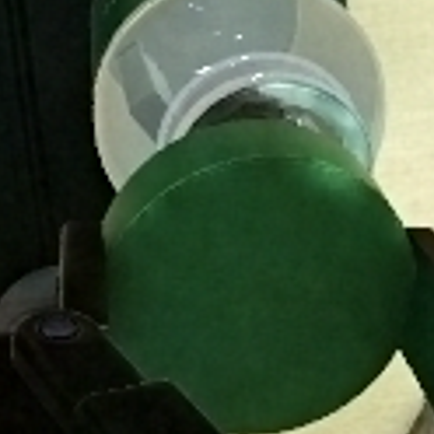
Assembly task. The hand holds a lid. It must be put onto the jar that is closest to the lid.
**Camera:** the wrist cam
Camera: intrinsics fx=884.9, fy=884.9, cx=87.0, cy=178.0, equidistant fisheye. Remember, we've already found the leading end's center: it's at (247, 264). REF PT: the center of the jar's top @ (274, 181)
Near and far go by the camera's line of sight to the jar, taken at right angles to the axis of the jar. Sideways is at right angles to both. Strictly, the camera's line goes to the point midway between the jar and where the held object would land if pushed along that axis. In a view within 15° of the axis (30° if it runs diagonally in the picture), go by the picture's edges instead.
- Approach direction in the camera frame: [-0.01, -0.42, 0.91]
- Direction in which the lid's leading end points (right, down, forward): [0.01, -0.37, 0.93]
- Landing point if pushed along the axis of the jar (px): (222, 191)
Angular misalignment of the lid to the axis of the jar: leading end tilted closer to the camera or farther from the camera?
Farther
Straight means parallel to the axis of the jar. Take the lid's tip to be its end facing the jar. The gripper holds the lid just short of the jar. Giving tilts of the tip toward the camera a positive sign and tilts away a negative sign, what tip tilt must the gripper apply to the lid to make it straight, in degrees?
+4°
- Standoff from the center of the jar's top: 32.8 mm
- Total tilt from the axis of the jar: 4 deg
